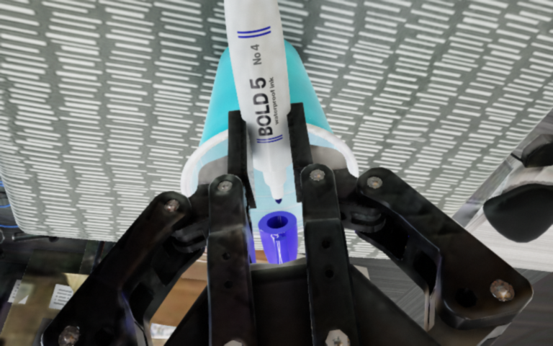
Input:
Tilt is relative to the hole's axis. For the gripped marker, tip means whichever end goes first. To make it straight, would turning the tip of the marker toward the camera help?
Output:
Yes

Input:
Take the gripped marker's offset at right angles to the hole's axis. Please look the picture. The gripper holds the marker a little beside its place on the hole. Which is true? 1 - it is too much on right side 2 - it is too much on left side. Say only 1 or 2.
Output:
1

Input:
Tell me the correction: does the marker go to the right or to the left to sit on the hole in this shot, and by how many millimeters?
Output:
To the left, 2.4 millimeters

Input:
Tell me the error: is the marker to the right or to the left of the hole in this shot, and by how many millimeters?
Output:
To the right, 2.4 millimeters
